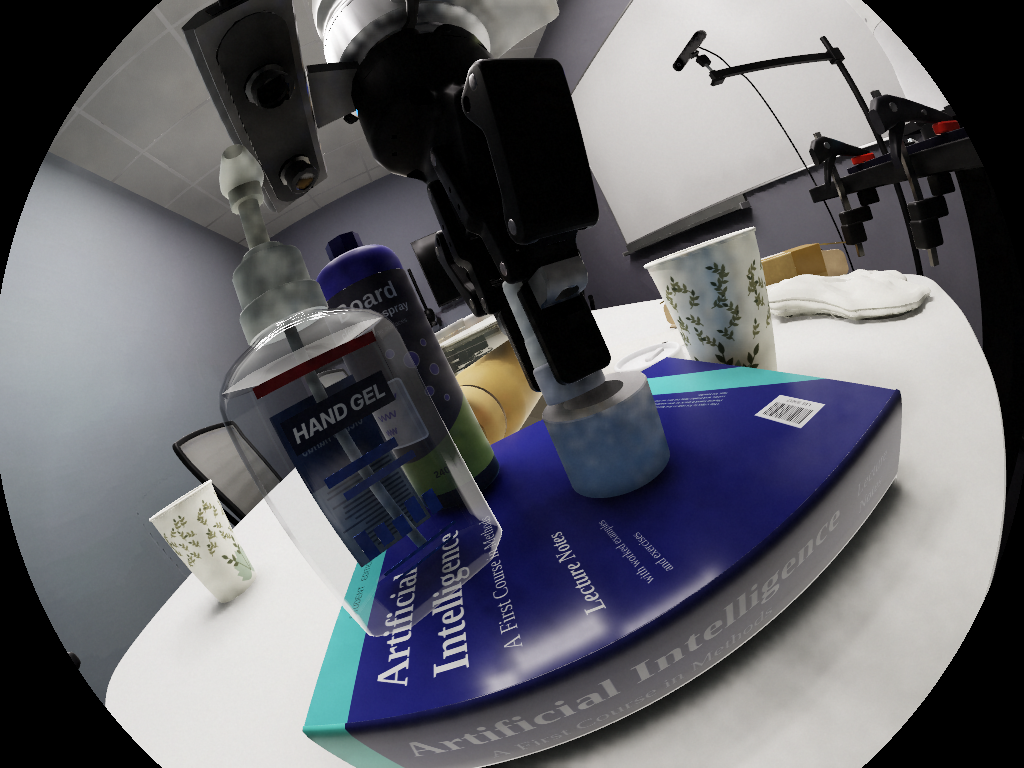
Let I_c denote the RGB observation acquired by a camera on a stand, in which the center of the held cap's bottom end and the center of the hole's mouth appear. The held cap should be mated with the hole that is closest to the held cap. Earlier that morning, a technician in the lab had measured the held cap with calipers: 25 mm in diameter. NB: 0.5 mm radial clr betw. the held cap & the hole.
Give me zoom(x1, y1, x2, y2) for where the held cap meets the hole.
zoom(490, 330, 660, 500)
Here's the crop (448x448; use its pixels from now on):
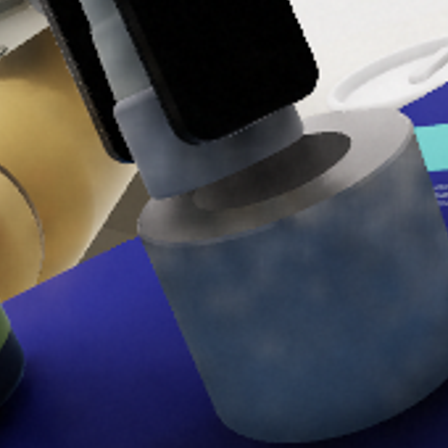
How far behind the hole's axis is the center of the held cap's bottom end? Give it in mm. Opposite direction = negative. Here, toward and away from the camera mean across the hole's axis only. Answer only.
-4.3
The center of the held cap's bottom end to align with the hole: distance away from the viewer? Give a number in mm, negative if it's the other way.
4.3
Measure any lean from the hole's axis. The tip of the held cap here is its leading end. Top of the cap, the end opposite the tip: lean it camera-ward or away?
Camera-ward
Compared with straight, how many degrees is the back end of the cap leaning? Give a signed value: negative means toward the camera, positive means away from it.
+10°
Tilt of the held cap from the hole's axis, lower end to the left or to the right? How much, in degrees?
right, 2 deg
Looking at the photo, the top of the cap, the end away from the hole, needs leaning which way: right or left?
right
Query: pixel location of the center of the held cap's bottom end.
[228, 165]
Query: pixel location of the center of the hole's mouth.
[271, 169]
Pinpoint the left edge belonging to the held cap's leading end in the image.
[151, 198]
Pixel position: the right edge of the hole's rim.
[349, 137]
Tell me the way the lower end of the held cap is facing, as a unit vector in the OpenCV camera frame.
[0.41, 0.91, 0.01]
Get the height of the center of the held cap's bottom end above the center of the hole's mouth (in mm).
4.4 mm
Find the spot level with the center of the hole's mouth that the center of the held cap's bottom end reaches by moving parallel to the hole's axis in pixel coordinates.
[239, 191]
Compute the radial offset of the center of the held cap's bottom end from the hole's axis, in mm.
7.2 mm
